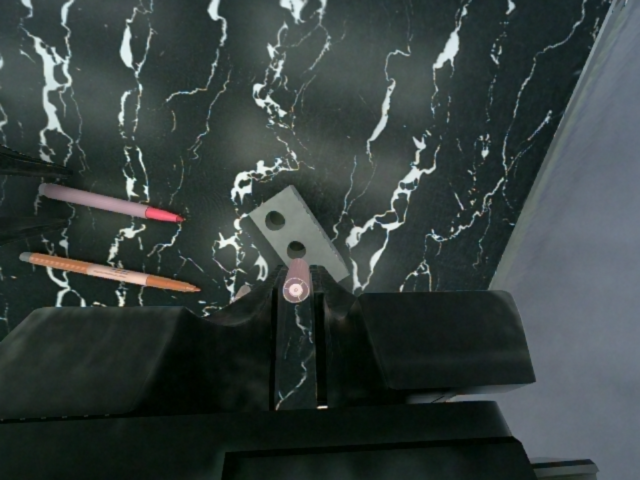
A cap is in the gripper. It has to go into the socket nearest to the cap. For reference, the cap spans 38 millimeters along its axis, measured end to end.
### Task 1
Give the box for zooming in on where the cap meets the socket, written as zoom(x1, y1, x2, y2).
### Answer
zoom(240, 220, 340, 320)
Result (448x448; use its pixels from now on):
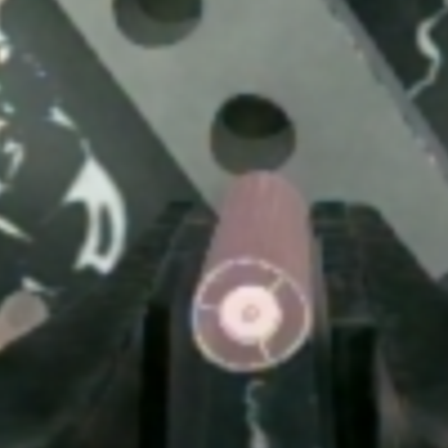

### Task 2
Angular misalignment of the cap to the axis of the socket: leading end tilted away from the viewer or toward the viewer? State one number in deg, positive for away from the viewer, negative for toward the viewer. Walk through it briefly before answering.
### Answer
Leading end at [263, 212]
30 mm back along its center line: [253, 287]
If it were straight, that would be at [253, 303]
The difference has a component of 15.4 px toward the viewer
At about 8.33 px/mm, that's 15.4 / 8.33 = 1.8 mm
Its back end leans asin(1.8 / 30) = 3° that way, so its leading end points away from the viewer
Final answer: 3

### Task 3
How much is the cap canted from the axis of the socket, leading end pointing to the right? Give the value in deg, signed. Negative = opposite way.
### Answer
1

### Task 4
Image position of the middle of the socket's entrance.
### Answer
[251, 136]

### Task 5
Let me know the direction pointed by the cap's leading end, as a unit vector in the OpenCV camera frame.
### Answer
[-0.05, -0.17, 0.98]

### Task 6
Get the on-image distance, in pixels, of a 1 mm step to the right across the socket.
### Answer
6.1

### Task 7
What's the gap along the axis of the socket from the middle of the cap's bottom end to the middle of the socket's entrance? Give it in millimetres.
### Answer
Hard to tell from this far: roughly 16 to 35 mm. A closer look would help.

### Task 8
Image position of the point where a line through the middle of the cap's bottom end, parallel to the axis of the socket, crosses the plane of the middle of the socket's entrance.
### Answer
[270, 153]
